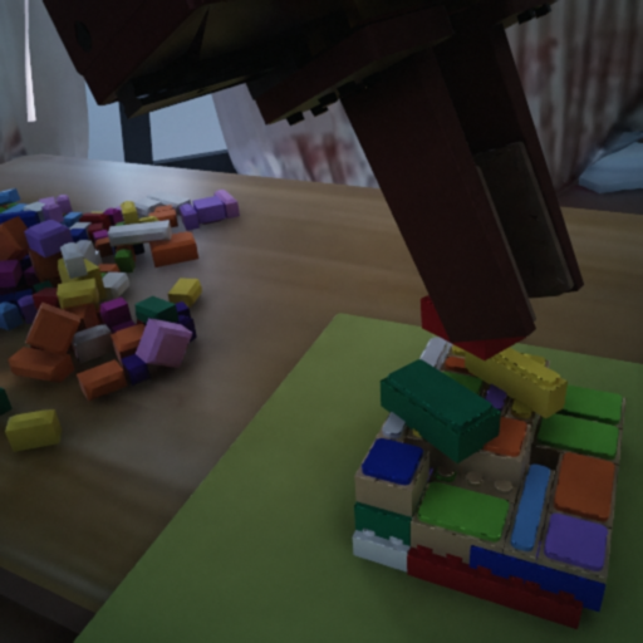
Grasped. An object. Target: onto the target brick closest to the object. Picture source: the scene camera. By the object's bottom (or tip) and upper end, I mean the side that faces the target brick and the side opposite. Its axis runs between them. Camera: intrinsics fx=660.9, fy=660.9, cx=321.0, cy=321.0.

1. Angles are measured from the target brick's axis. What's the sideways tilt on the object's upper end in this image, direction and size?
Left, 3°

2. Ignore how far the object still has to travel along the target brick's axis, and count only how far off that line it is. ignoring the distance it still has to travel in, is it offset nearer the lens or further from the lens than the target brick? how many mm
further from the lens, 9 mm

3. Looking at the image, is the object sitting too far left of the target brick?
No
